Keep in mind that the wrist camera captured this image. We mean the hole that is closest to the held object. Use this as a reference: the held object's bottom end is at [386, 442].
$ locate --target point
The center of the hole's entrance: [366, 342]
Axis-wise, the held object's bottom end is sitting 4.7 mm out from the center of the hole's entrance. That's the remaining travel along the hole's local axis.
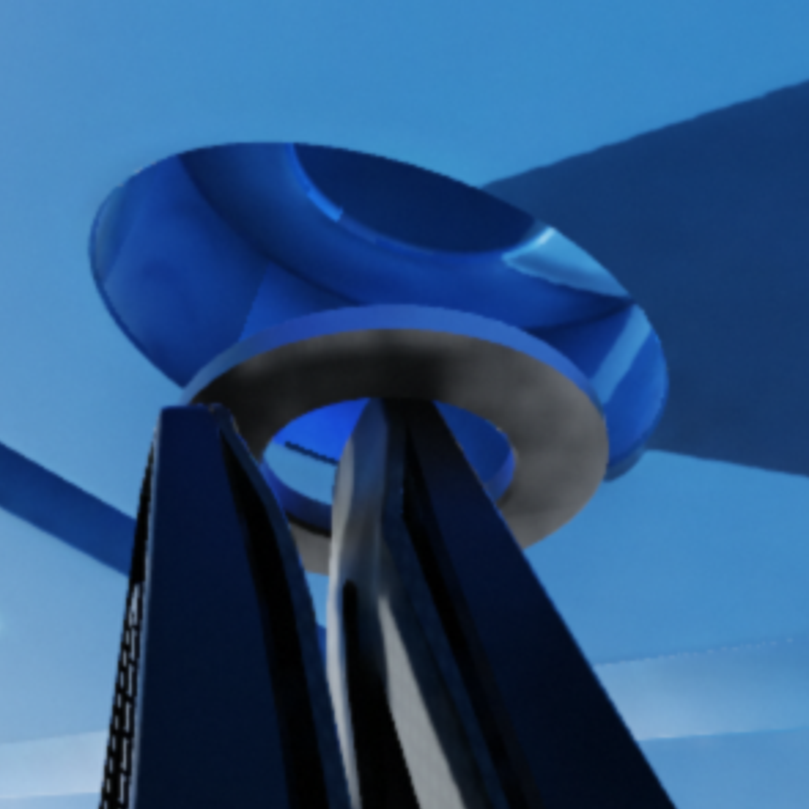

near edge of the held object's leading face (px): [423, 302]
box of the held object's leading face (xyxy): [169, 302, 605, 553]
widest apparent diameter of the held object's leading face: 436 px
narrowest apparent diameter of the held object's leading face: 250 px
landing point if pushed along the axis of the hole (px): [404, 385]
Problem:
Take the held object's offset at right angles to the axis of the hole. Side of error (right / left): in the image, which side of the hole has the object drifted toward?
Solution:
Right
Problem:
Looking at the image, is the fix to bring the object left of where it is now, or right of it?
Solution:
The fix is to bring it left.
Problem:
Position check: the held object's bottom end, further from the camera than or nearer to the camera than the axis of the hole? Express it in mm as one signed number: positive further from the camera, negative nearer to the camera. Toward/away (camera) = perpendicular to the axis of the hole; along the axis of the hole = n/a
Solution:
4.2
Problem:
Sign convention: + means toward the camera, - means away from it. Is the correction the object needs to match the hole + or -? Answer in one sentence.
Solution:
The correction is +.
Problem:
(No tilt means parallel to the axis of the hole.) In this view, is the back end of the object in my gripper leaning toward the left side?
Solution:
No
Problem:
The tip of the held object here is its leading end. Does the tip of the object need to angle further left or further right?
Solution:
Further right
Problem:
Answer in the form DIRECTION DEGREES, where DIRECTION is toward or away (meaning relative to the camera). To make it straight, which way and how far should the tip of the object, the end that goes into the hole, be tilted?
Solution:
toward 10
